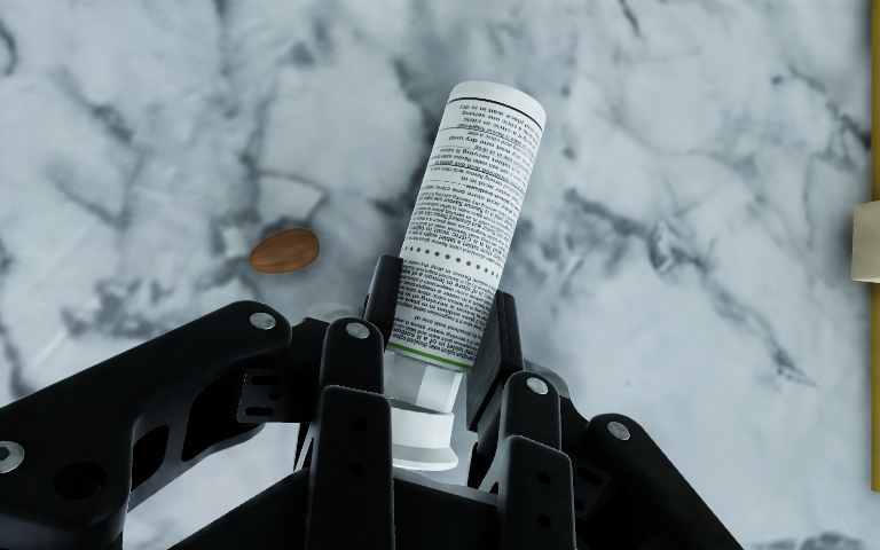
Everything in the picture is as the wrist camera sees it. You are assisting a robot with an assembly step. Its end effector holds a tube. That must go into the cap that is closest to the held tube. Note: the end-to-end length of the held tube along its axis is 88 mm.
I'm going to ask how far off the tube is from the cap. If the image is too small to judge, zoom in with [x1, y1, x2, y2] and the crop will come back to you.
[260, 140, 620, 500]
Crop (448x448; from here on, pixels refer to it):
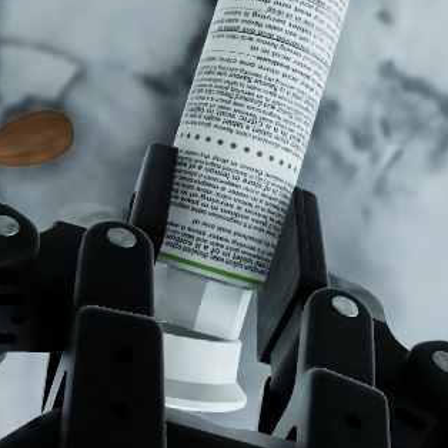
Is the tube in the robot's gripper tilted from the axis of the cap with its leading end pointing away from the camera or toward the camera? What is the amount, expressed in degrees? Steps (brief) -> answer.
If it were straight, the tube would be seen about 85° from end-on
It's seen about 84° from end-on
Its rear end leans 85 - 84 = 1° toward the camera, so its leading end points away from the camera
Final answer: away, 1 degree
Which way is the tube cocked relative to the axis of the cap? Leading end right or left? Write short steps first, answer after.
Leading end at (186, 323)
50 mm back along its center line: (251, 109)
If it were straight, that would be at (229, 104)
The difference has a component of 22.9 px right
At about 4.4 px/mm, that's 22.9 / 4.4 = 5.2 mm
Its rear end leans asin(5.2 / 50) = 6° that way, so its leading end points left
Final answer: left
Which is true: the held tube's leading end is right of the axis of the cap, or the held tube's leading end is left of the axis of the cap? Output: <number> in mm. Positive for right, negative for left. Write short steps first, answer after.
Leading end at (186, 323), cap at (177, 329)
Gap along the axis ≈ 1.6 mm
Pushed straight in, it lands at (185, 330)
Its miss has a component of 8.2 px right
Scale that way ≈ 4.56 px/mm
Offset = 8.2 / 4.56 = 1.8 mm
Final answer: 1.8
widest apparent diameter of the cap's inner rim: 114 px
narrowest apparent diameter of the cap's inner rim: 11 px
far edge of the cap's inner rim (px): (178, 324)
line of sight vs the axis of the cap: 85 degrees
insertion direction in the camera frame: [-0.19, 0.97, -0.12]
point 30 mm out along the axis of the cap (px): (203, 195)
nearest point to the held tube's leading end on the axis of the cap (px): (178, 322)
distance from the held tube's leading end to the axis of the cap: 1.9 mm
